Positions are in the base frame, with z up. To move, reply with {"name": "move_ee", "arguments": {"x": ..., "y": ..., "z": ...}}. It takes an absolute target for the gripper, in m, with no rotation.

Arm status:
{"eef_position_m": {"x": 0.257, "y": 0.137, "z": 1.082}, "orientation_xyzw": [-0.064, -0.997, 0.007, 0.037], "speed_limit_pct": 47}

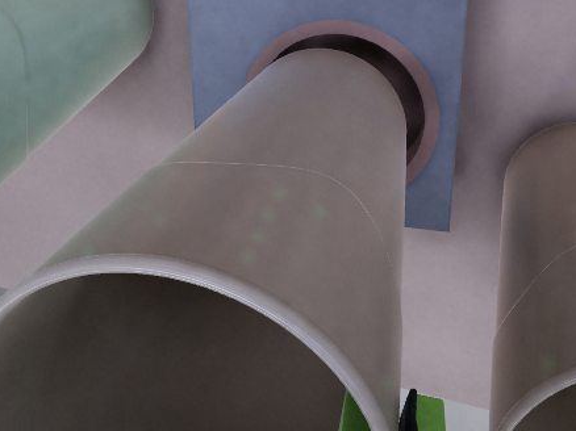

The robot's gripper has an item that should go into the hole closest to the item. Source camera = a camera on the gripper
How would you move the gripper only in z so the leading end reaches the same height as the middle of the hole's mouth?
{"name": "move_ee", "arguments": {"x": 0.257, "y": 0.137, "z": 1.077}}
